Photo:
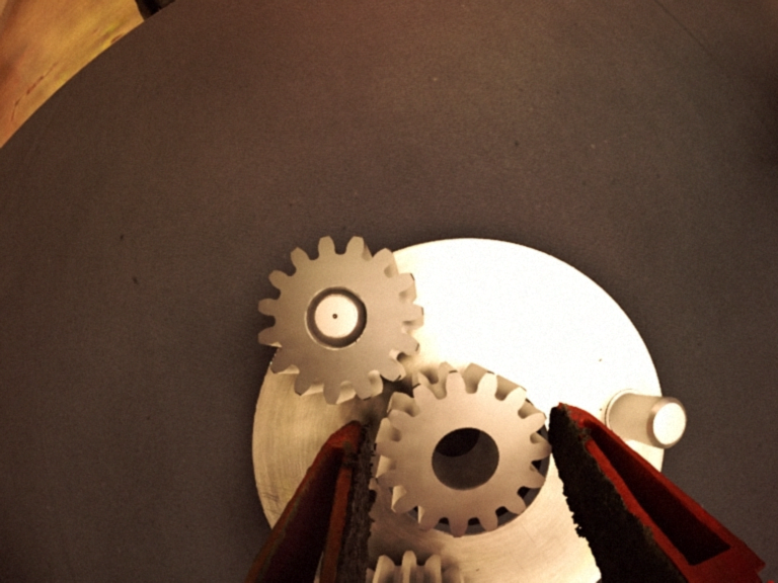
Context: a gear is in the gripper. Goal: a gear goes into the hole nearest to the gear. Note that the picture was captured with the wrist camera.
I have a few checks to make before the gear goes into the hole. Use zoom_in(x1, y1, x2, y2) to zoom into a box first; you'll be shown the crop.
zoom_in(250, 233, 600, 583)
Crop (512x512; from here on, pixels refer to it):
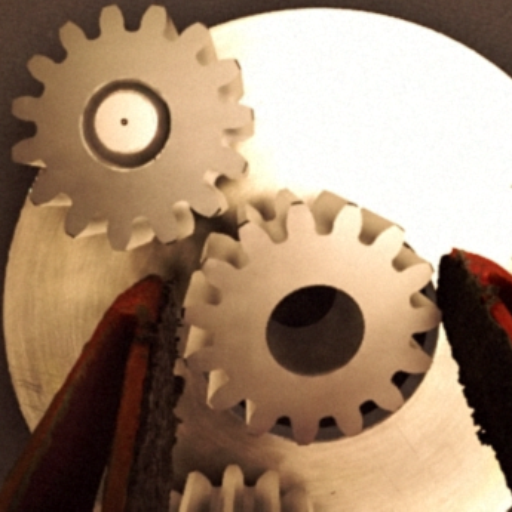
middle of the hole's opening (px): [320, 331]
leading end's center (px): [298, 291]
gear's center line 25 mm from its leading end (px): [315, 331]
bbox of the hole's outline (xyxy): [199, 212, 437, 441]

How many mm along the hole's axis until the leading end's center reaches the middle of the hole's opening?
Unclear from nearly end-on: about 0 to 9 mm. A side view would help.
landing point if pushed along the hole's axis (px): [297, 289]

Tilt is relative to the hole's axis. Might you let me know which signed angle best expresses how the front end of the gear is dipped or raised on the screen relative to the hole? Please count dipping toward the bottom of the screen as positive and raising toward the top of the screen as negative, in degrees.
-5°

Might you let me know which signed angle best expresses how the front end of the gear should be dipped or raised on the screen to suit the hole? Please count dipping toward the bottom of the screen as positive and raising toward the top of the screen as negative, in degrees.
+5°

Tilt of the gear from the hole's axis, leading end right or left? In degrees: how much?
left, 2°

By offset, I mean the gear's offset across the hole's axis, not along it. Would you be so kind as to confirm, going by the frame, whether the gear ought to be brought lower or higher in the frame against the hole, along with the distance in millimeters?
Lower, 9.3 mm

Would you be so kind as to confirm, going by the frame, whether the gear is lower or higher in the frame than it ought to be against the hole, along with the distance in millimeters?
Higher, 9.3 mm
